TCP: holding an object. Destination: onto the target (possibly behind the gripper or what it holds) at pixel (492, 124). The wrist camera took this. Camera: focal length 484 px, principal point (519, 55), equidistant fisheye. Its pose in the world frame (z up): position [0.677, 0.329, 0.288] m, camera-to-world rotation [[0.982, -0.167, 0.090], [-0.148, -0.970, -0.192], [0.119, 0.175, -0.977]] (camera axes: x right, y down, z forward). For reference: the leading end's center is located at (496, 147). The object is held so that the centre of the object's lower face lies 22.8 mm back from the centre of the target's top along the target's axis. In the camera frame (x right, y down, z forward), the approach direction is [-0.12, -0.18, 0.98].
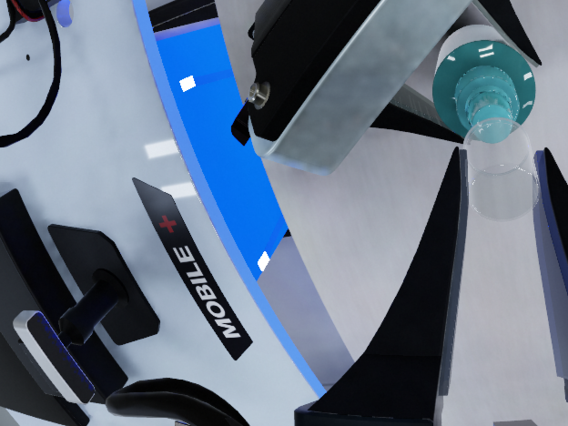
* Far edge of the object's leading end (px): (502, 174)
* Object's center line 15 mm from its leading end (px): (500, 173)
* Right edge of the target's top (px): (512, 120)
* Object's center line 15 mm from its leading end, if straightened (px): (500, 166)
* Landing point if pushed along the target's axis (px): (491, 123)

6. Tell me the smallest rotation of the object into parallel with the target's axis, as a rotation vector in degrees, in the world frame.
[-9, 1, 0]

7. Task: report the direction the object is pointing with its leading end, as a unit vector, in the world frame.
[0.02, 0.16, -0.99]

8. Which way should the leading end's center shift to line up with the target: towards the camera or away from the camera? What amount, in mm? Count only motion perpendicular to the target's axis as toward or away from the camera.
0.4 mm away

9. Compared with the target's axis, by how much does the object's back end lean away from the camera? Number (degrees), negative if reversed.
9

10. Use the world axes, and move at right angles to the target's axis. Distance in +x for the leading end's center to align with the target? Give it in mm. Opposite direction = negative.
0.1
